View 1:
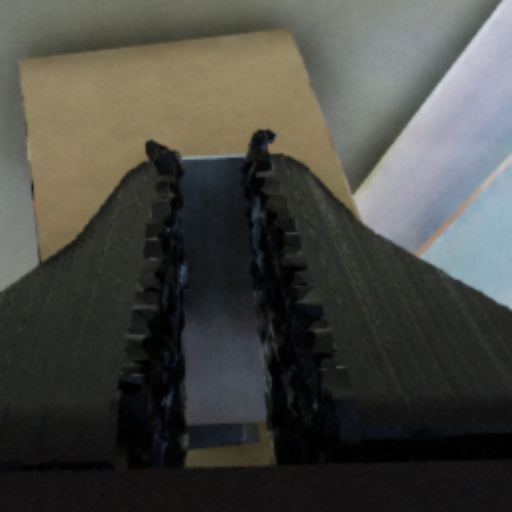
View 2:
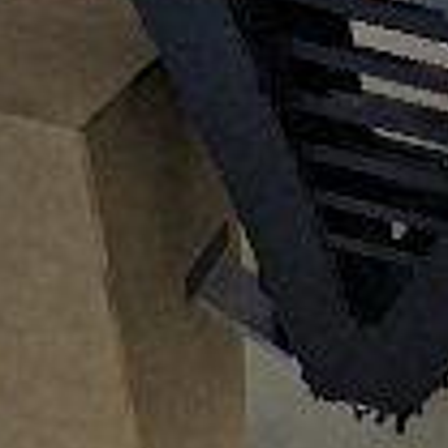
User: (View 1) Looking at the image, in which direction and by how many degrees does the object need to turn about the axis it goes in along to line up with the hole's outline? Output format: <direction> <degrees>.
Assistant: counterclockwise 4
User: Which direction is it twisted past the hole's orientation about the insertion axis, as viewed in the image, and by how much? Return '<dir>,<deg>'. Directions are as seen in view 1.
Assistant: clockwise,4
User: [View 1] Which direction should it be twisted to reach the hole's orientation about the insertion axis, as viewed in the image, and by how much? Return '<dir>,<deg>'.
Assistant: counterclockwise,4
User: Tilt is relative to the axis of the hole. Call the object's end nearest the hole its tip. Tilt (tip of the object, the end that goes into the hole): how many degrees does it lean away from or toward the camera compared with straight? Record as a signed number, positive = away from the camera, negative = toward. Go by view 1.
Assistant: -24°
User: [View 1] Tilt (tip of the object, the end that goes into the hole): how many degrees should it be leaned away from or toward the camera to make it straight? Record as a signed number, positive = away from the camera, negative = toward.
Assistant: 24°
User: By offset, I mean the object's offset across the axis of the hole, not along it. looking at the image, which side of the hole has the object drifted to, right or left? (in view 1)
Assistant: right
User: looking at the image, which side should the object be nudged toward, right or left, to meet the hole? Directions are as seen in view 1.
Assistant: left
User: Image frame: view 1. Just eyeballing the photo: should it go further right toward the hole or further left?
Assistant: It should go further left.
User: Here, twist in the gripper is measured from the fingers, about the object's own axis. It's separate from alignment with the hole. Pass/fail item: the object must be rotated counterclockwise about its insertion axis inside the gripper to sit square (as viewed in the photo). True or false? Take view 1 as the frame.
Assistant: False
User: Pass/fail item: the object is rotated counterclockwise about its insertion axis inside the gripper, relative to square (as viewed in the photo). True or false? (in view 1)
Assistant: True
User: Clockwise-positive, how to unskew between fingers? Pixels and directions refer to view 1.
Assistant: +2°
